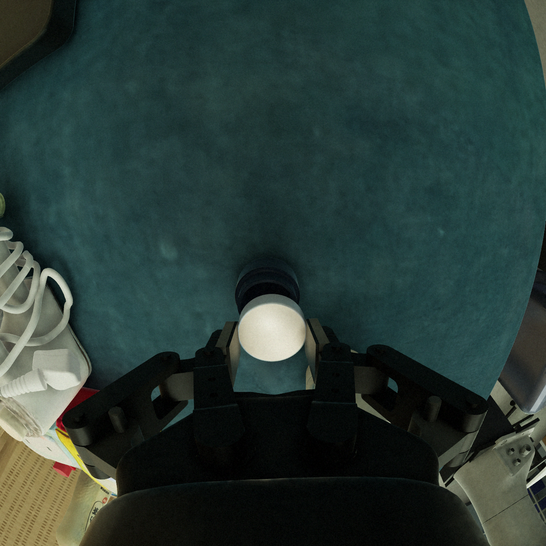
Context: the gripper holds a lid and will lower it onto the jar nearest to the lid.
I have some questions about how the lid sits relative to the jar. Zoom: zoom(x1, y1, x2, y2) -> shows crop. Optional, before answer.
zoom(210, 280, 340, 410)
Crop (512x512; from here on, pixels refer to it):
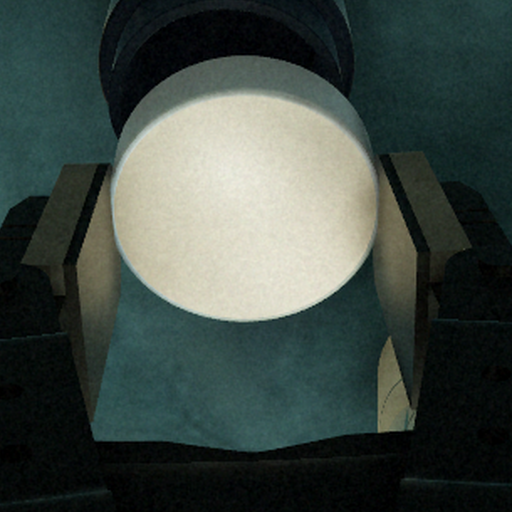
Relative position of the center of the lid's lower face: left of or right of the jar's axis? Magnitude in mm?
Right, 2.8 mm
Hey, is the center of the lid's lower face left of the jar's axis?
No
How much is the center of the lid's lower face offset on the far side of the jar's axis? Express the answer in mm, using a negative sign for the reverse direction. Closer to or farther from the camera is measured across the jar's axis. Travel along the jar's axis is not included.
10.7
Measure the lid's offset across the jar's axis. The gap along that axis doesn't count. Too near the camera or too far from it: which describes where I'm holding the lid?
Too far from it.
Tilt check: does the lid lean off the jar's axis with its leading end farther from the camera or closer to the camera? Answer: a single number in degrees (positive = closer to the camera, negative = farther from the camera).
-4.1
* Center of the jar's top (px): [225, 105]
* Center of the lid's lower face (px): [244, 173]
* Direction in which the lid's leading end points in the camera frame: [-0.02, -0.32, 0.95]
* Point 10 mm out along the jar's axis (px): [225, 140]
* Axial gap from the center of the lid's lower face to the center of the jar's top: 2.5 mm
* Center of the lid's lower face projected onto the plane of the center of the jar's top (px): [244, 164]
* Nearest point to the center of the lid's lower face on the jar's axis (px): [225, 114]
